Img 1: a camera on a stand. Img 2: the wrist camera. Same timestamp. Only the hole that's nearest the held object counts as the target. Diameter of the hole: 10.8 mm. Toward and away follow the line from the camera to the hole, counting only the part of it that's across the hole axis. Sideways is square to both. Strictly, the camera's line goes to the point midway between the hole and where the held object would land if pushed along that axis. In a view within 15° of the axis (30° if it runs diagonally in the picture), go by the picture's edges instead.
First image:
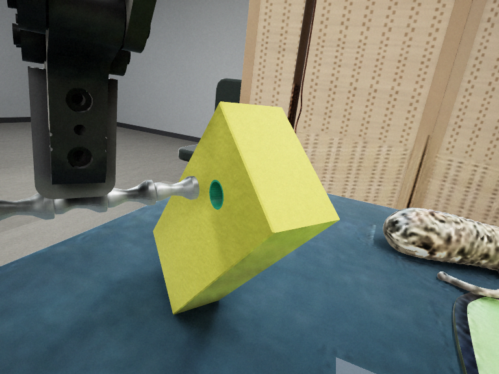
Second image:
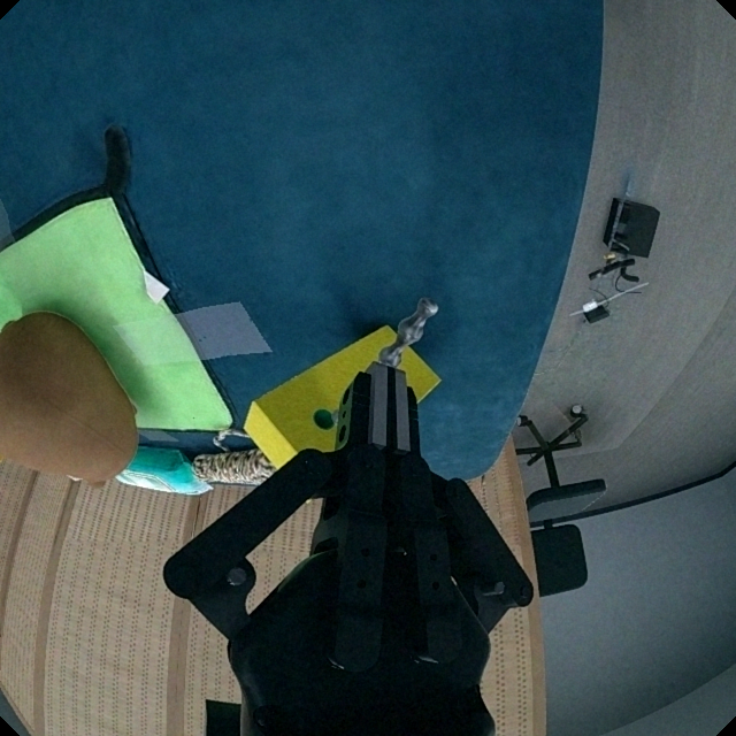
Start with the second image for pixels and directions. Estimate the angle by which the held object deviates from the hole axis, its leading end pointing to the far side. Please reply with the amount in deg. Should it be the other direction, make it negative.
-2

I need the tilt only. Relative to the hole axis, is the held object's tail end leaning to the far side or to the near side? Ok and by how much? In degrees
2° to the far side
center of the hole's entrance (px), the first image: (216, 194)
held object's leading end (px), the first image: (195, 187)
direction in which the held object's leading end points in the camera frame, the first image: [0.83, -0.10, 0.55]
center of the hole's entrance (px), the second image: (324, 419)
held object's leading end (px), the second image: (339, 419)
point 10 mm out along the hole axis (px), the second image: (330, 410)
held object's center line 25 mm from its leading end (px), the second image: (360, 392)
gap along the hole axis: 6.7 mm
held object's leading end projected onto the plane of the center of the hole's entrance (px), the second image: (335, 424)
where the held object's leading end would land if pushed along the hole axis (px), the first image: (209, 186)

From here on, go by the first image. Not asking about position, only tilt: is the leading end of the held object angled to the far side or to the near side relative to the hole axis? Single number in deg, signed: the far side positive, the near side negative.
-1
